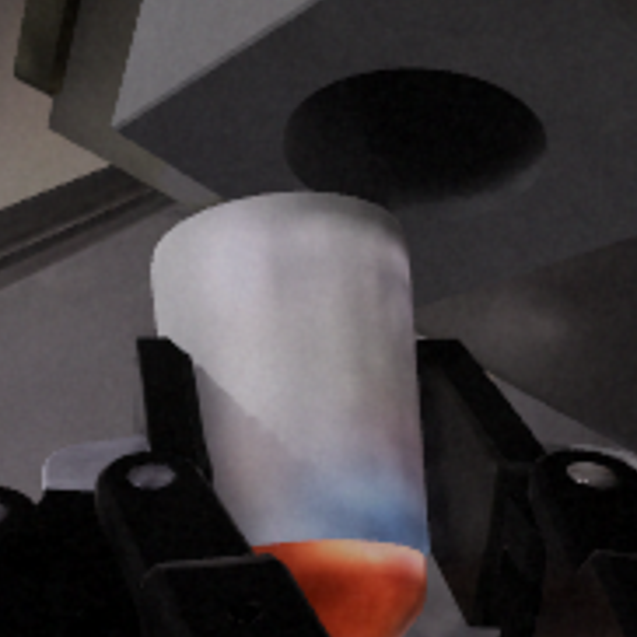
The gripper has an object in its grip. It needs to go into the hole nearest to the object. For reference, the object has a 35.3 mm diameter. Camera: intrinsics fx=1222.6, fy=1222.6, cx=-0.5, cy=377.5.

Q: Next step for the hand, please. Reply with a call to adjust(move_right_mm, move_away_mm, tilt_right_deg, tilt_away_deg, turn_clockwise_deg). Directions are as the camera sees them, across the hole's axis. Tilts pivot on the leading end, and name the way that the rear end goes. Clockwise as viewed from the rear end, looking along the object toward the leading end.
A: adjust(16.3, -1.6, -13, -5, 0)
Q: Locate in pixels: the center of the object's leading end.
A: (275, 250)
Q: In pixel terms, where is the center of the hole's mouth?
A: (410, 151)
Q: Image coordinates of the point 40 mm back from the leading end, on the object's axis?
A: (301, 526)
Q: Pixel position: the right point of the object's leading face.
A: (403, 239)
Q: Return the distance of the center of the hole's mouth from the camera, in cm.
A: 18.7 cm
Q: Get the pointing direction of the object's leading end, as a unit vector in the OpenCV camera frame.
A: [0.00, -0.93, 0.36]
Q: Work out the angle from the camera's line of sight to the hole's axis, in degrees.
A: 53.6°
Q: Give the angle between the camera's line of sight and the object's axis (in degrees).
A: 63.7°
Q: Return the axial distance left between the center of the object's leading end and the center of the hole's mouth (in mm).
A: 18.1 mm
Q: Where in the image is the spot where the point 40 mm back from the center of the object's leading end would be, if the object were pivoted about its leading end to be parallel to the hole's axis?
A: (228, 513)
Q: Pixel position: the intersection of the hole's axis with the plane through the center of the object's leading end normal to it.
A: (396, 259)
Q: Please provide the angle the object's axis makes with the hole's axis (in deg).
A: 14.3°
